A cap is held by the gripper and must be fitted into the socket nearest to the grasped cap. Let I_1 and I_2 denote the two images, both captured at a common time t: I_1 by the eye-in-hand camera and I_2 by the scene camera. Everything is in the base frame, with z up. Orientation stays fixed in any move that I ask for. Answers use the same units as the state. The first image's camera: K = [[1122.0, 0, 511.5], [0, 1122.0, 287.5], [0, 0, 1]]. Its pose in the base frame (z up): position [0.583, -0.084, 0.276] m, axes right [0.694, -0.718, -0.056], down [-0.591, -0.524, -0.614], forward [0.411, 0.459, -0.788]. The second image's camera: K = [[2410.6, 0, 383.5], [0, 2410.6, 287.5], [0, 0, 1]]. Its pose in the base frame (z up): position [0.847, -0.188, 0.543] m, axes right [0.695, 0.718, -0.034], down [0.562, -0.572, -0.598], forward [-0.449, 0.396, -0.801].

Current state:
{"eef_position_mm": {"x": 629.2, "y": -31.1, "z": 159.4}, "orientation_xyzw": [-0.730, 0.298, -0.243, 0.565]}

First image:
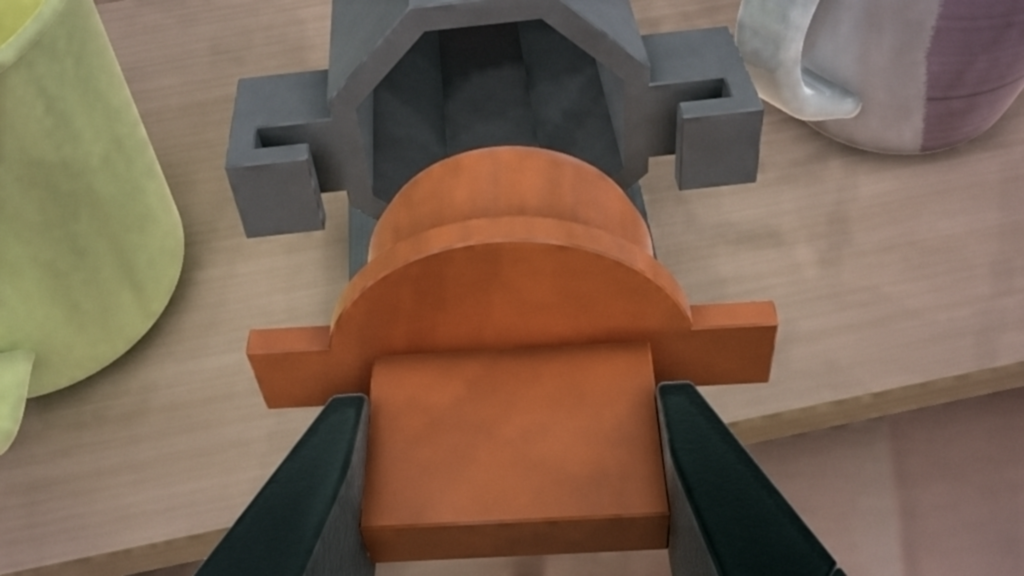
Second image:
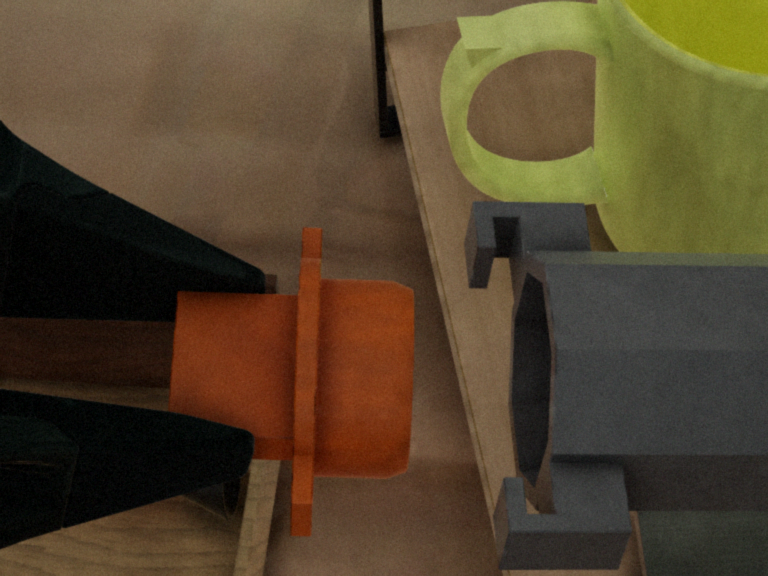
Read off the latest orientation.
[-0.730, 0.298, -0.243, 0.565]
